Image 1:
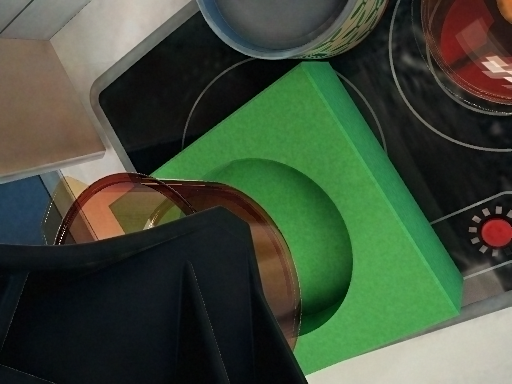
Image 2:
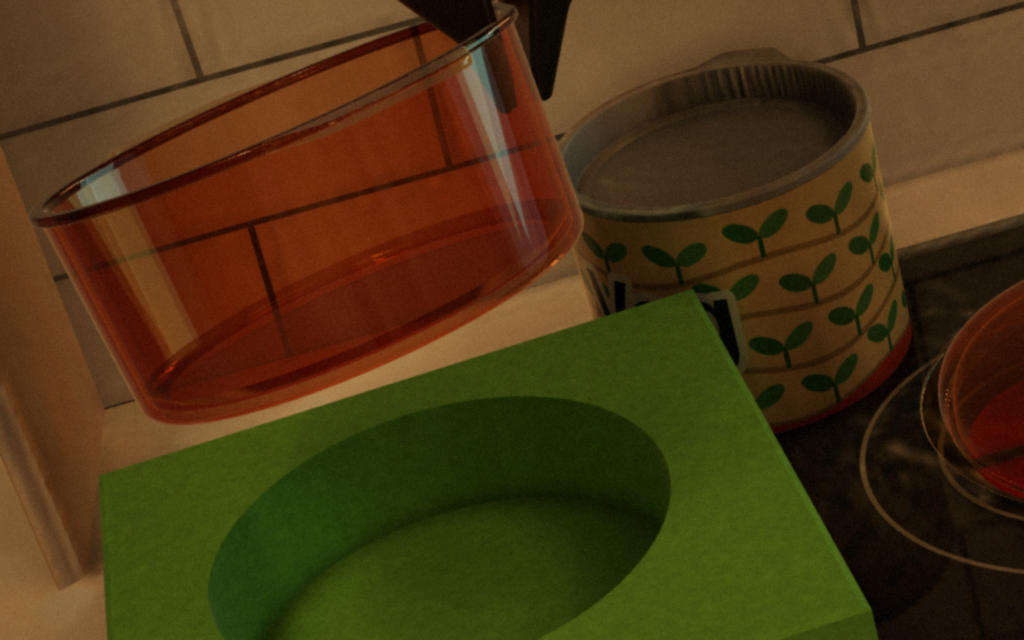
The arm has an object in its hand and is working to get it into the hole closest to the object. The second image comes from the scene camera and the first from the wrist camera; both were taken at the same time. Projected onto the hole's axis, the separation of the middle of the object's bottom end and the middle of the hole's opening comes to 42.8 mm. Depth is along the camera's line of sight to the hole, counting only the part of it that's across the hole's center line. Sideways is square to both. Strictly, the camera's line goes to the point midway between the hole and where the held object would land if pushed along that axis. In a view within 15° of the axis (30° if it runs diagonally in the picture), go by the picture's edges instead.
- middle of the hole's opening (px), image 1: (259, 251)
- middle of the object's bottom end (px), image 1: (211, 289)
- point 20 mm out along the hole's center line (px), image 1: (239, 267)
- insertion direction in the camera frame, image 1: [0.40, -0.22, 0.89]
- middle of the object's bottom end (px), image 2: (366, 320)
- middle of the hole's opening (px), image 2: (437, 529)
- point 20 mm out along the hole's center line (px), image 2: (406, 434)
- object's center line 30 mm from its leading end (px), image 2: (293, 155)
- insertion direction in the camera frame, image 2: [0.25, 0.85, 0.47]
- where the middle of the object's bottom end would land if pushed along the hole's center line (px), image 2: (434, 529)
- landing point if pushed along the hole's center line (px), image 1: (258, 251)

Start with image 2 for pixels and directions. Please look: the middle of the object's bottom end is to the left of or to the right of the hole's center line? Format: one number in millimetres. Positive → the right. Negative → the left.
-0.4

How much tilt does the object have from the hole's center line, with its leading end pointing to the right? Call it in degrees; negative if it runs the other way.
6

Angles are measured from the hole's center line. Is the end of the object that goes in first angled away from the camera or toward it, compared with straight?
toward

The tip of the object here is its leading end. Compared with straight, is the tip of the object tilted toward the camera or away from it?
The tip is tilted 16° toward the camera.

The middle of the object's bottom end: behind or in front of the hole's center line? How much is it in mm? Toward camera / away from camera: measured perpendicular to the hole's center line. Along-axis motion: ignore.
behind, 0.2 mm

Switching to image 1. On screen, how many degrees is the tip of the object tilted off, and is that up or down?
17°, down

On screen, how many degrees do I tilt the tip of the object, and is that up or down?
17°, up
